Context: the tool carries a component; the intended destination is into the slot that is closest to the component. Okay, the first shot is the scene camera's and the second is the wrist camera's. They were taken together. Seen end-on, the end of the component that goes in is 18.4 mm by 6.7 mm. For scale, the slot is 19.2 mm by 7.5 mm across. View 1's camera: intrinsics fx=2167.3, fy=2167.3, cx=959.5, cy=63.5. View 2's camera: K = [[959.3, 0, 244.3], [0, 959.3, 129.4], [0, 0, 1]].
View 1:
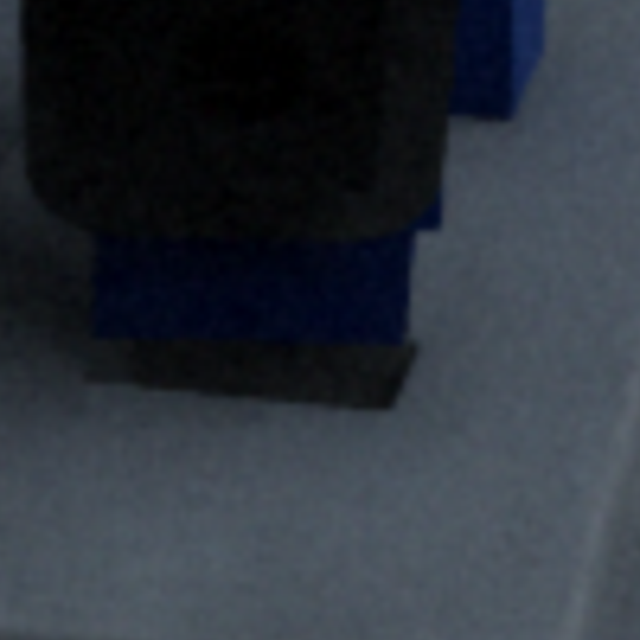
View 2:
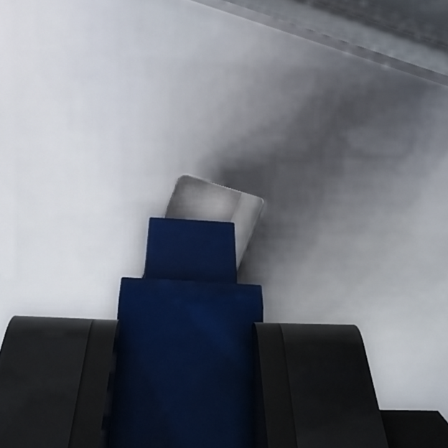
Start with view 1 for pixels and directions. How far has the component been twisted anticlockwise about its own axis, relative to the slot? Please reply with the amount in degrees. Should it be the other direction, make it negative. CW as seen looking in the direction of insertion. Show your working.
Across its leading end, its midline runs from (99,305) to (406,314)
Matched to the slot, that would run from (107,286) to (402,333)
So it's rolled about 13° anticlockwise
Answer: 13

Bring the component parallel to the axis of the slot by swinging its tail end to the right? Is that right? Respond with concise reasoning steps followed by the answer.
Leading end at (255,310)
10 mm back along its center line: (262,174)
If it were straight, that would be at (246,175)
The difference has a component of 15.2 px to the right
At about 17.27 px/mm, that's 15.2 / 17.27 = 0.9 mm
Its tail end leans asin(0.9 / 10) = 5° that way, so its leading end points to the left
Answer: no
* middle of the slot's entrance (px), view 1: (253,360)
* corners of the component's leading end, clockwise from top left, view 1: (105,274), (406,285), (405,345), (92,336)
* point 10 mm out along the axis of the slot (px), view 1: (244,229)
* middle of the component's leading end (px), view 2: (183,311)
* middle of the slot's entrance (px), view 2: (185,282)
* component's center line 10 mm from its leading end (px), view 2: (181,399)
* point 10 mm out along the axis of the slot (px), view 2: (182,353)
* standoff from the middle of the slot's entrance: 3.9 mm
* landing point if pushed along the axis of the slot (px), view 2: (184,285)
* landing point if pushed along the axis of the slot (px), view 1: (258,360)
